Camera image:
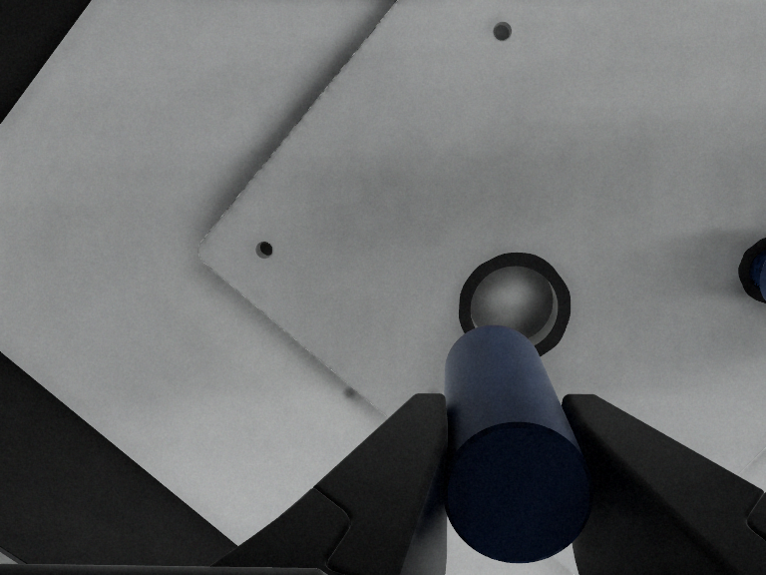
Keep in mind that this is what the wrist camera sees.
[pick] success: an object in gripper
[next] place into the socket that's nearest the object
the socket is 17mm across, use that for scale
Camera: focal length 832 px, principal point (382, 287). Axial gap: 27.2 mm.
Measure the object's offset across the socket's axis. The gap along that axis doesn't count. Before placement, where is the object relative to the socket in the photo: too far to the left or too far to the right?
It's too far to the left.
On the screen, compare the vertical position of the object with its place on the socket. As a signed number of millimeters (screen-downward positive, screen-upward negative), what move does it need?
-5.1 mm
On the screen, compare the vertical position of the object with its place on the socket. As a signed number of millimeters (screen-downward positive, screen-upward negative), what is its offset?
+5.1 mm
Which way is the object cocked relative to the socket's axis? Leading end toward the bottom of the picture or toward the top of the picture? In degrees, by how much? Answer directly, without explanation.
Down, 1°
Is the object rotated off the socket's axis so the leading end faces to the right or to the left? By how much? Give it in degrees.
Right, 1°
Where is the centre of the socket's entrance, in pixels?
(514, 309)
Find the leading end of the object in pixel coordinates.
(493, 371)
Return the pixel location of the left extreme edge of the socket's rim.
(470, 308)
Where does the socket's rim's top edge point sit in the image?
(515, 265)
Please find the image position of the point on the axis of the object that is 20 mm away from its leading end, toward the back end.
(500, 408)
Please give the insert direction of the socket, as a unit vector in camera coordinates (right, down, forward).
[0.06, -0.17, 0.98]
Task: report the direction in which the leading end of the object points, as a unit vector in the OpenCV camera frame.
[0.08, -0.16, 0.98]
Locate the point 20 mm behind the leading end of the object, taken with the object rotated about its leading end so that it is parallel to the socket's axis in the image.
(502, 410)
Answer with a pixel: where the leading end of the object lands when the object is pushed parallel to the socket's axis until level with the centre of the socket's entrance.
(483, 334)
